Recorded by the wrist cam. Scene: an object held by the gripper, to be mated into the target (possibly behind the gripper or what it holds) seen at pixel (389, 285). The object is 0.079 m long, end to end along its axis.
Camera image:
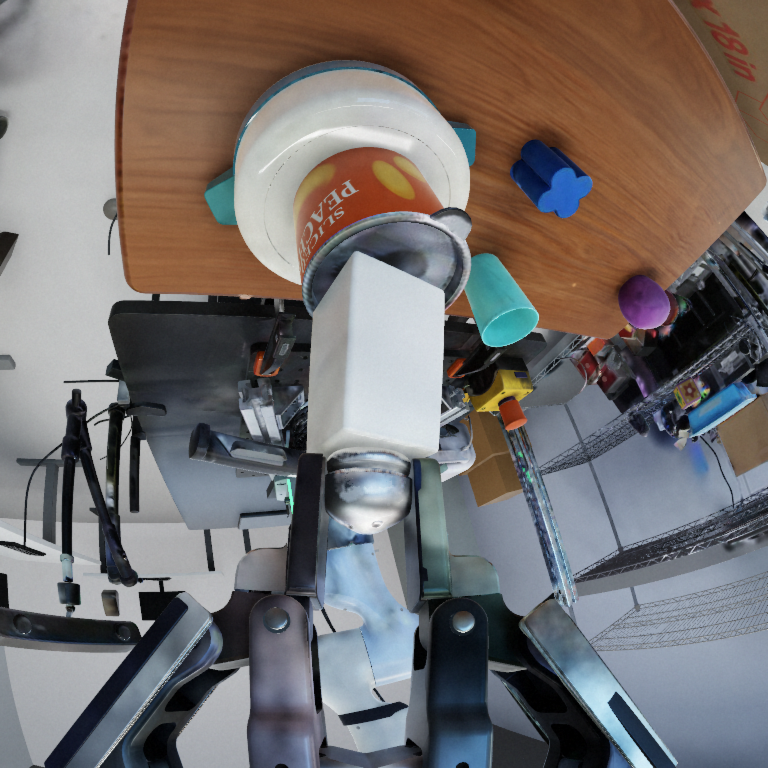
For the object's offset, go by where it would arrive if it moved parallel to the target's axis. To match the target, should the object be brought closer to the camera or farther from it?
Farther

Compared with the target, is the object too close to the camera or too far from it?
Too close

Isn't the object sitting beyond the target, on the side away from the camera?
No

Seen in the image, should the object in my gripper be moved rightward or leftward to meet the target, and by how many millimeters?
Rightward, 6.2 mm

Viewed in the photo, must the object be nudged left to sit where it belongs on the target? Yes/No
No

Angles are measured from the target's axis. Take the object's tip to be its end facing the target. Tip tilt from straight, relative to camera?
5° away from the camera.

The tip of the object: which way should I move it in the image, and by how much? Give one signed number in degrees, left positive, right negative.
14°

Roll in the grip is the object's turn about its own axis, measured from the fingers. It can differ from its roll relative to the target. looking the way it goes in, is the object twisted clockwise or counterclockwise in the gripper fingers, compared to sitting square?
clockwise

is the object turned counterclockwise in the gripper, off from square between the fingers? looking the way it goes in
no
